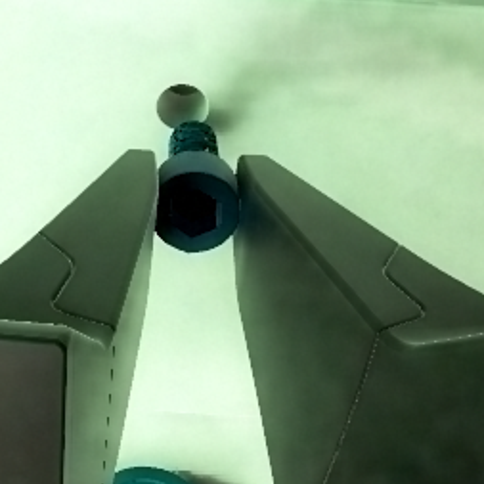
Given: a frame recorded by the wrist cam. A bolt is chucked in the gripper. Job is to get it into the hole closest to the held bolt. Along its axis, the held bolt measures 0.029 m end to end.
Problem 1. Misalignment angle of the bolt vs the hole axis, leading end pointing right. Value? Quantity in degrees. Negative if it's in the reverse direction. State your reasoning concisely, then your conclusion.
Leading end at (193, 141)
20 mm back along its center line: (193, 190)
If it were straight, that would be at (190, 208)
The difference has a component of 1.2 px right
At about 6.69 px/mm, that's 1.2 / 6.69 = 0.2 mm
Its rear end leans asin(0.2 / 20) = 1° that way, so its leading end points left
Answer: -1
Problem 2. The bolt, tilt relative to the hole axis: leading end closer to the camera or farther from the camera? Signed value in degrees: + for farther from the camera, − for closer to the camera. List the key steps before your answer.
If it were straight, the bolt would be seen about 30° from end-on
It's seen about 21° from end-on
Its rear end leans 30 - 21 = 9° closer to the camera, so its leading end points farther from the camera
Answer: 9
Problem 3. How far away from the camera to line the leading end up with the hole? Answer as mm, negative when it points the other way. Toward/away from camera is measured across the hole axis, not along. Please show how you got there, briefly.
Leading end at (193, 141), hole at (182, 108)
Gap along the axis ≈ 4.1 mm
Pushed straight in, it lands at (193, 130)
Its miss has a component of 21.7 px farther from the camera
Scale that way ≈ 4.97 px/mm
Offset = 21.7 / 4.97 = 4.4 mm
Answer: -4.4
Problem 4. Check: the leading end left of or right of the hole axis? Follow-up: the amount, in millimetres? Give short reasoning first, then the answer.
Leading end at (193, 141), hole at (182, 108)
Gap along the axis ≈ 4.1 mm
Pushed straight in, it lands at (193, 130)
Its miss has a component of 11.9 px right
Scale that way ≈ 5.64 px/mm
Offset = 11.9 / 5.64 = 2.1 mm
Answer: right, 2.1 mm
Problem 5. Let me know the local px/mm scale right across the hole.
5.7
